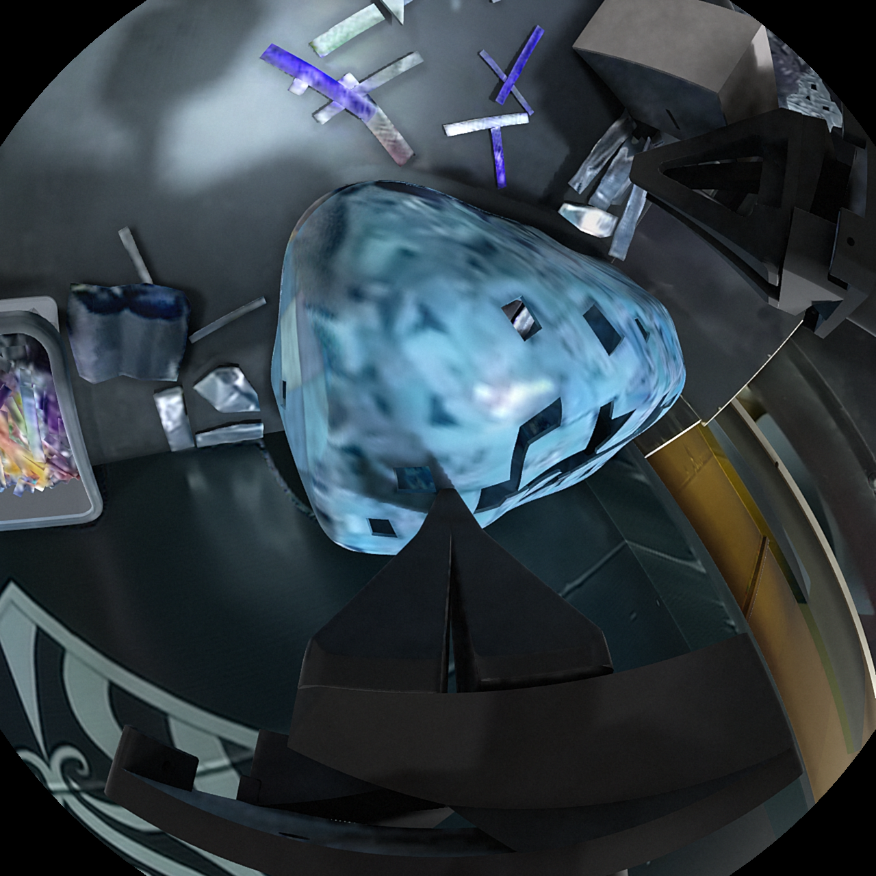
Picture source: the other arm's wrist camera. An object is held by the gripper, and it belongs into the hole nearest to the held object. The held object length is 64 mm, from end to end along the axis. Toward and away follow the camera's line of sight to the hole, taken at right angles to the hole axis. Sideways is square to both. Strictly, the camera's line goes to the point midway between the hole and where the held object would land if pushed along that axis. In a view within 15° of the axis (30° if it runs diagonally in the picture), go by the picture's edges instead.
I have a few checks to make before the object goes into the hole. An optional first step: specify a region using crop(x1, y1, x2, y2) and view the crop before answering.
crop(560, 30, 770, 240)
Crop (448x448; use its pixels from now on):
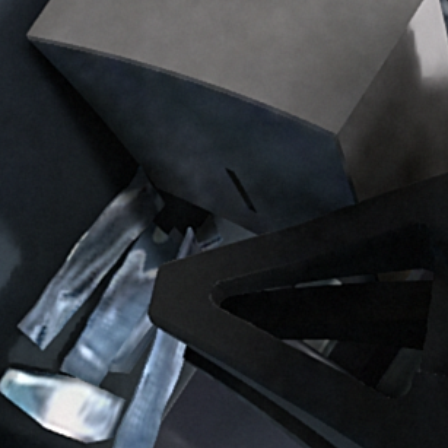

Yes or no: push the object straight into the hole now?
No. Swing the object's back end 14° to the left and 9° away from the viewer, pivoting on its leading end. Shift the object 0.6 mm to the right and 2.3 mm toward the viewer. Then guide it straight in.
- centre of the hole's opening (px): [242, 191]
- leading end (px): [201, 246]
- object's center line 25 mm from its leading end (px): [173, 336]
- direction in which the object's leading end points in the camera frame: [0.27, -0.82, -0.51]
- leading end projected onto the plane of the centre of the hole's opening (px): [237, 192]
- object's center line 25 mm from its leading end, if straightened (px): [146, 326]
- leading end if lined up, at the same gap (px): [205, 245]
